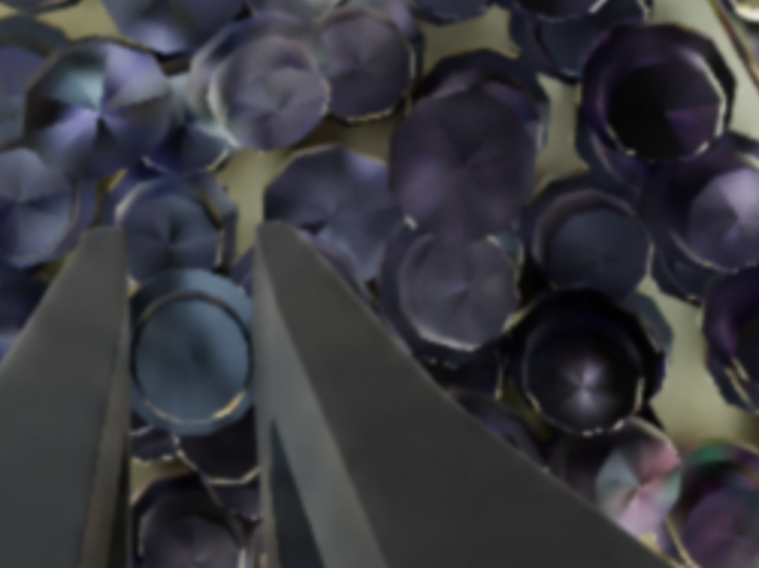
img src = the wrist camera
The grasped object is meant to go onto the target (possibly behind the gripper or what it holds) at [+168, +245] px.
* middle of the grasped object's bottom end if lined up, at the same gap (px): (168, 284)
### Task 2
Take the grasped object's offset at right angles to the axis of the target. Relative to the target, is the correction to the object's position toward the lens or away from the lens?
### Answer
Toward the lens
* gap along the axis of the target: 7.8 mm
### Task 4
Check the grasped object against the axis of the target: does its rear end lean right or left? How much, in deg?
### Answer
right, 1.7°
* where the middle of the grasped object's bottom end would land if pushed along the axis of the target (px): (187, 306)
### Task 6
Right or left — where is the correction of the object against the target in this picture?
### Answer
Left
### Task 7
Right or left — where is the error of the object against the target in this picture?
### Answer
Right
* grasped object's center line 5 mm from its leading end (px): (192, 359)
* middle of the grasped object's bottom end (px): (189, 349)
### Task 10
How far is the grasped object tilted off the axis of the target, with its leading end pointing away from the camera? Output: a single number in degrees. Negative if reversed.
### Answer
+17.8
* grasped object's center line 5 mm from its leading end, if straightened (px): (190, 379)
